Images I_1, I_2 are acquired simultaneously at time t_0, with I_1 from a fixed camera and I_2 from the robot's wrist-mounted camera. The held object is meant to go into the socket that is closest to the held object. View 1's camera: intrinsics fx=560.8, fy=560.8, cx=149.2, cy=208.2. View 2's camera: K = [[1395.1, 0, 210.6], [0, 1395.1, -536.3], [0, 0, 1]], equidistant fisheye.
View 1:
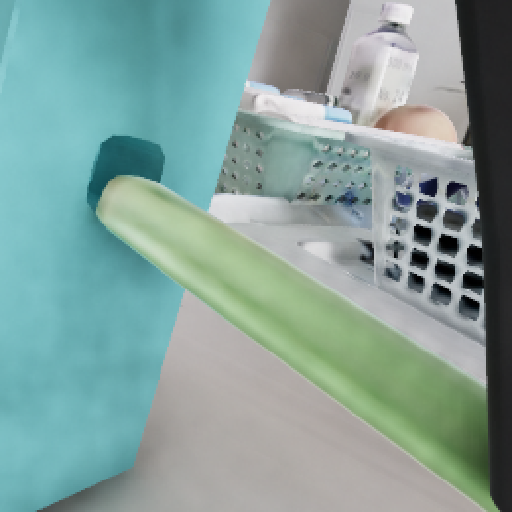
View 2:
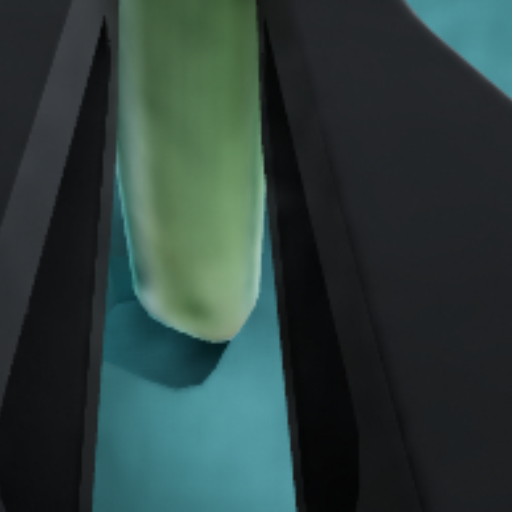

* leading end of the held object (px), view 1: (119, 195)
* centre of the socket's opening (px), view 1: (128, 177)
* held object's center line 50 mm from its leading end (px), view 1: (385, 376)
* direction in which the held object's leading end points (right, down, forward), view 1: [-0.72, -0.48, 0.50]
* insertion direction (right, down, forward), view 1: [-0.73, -0.30, 0.62]
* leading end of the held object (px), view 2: (197, 309)
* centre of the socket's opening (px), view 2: (153, 320)
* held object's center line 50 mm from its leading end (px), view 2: (186, 45)
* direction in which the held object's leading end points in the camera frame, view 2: [0.01, 0.91, 0.41]
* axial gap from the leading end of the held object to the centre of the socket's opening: 0.33 cm
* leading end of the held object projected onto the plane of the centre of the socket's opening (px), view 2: (198, 317)
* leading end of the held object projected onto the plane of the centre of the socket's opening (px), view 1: (106, 190)

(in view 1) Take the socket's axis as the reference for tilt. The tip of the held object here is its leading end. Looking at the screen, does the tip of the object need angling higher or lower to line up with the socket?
Lower

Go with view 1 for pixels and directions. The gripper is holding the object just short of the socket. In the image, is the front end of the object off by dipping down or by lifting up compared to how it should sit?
up

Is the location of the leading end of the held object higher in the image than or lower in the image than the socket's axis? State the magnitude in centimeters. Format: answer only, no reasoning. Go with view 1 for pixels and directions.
lower, 0.36 cm

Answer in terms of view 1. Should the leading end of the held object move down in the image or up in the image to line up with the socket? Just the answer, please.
up

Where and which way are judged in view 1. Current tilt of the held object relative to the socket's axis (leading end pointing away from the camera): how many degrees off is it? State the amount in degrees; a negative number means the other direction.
-7

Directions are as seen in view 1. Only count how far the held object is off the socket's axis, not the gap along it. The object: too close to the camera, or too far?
Too close

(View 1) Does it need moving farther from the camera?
Yes.

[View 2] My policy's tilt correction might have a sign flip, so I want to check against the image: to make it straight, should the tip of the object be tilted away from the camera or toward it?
The tip should be tilted away from the camera.

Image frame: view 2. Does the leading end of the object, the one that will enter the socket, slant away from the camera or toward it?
toward

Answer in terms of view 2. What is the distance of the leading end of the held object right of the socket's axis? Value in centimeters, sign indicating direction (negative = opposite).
+0.55

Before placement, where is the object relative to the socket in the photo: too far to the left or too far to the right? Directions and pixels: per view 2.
It's too far to the right.
